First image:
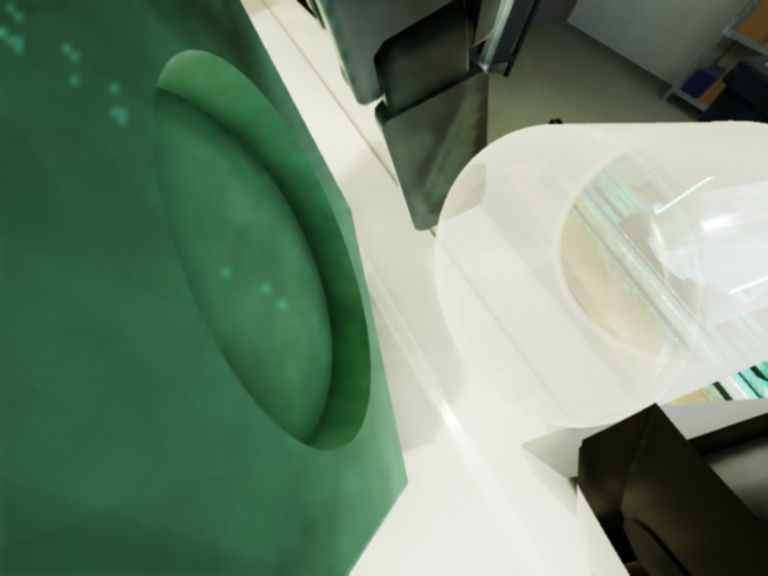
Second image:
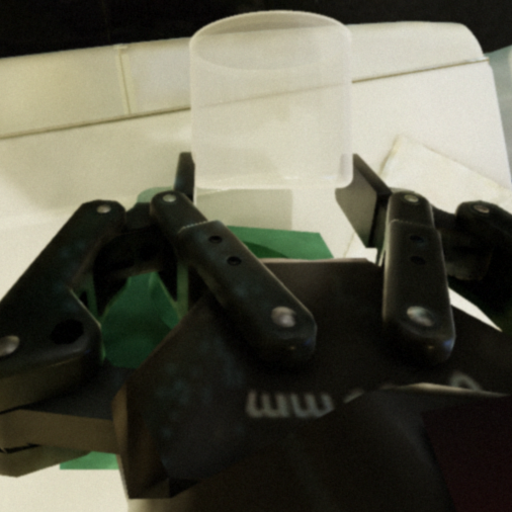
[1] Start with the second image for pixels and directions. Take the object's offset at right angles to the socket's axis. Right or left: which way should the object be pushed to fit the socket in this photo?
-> It should be pushed to the left.

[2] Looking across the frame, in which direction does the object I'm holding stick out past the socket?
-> To the right.

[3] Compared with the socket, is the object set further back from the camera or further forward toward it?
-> Further back

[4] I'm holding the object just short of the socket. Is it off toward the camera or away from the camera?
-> It's off away from the camera.

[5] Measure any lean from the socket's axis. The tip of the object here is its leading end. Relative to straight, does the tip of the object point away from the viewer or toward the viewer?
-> toward

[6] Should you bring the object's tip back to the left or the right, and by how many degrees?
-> The left, 11°

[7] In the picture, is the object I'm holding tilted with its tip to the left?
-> No

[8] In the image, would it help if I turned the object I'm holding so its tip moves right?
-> No
